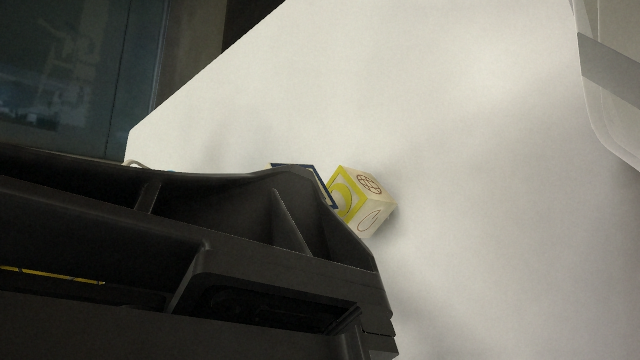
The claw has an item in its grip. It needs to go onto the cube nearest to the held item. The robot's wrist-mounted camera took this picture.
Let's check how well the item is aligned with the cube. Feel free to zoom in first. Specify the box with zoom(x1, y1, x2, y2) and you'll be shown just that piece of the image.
zoom(250, 120, 400, 270)
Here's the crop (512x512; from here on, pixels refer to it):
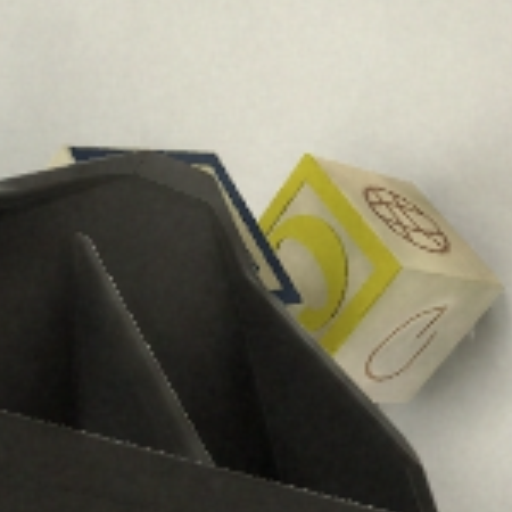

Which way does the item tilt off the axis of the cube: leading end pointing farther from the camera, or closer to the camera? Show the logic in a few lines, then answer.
Leading end at x=206, y=281
10 mm back along its center line: x=158, y=286
If it were straight, that would be at x=155, y=274
The difference has a component of 3.8 px closer to the camera
At about 4.22 px/mm, that's 3.8 / 4.22 = 0.9 mm
Its back end leans asin(0.9 / 10) = 5° that way, so its leading end points farther from the camera
Answer: farther

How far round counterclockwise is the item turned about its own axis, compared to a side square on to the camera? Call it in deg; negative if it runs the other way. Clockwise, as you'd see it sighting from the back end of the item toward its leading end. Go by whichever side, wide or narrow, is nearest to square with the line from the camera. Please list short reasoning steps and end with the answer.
Across its leading end, its midline runs from x=165, y=207 to x=250, y=361
Square to the camera, that would run from x=198, y=188 to x=215, y=376
So it's rolled about 32° counterclockwise
Answer: 32

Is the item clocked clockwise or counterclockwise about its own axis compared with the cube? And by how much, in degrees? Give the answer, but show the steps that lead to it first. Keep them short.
Across its leading end, its midline runs from x=165, y=207 to x=250, y=361
Matched to the cube, that would run from x=157, y=220 to x=261, y=349
So it's rolled about 12° clockwise
Answer: clockwise, 12°

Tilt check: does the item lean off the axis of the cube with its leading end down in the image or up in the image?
up

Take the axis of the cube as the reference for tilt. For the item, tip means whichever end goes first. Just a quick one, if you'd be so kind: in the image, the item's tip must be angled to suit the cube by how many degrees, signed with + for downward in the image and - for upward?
+9°
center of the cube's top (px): x=300, y=273
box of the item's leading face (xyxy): [119, 148, 310, 412]
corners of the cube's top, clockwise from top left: x=305, y=150, x=400, y=266, x=295, y=401, x=216, y=278
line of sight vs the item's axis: 45°
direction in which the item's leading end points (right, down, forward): [0.68, -0.01, 0.73]
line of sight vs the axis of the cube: 44°

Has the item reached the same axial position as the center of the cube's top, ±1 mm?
no
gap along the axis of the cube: 18.9 mm
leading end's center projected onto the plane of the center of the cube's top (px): x=292, y=294
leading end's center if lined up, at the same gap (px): x=215, y=259
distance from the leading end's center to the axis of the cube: 3.8 mm
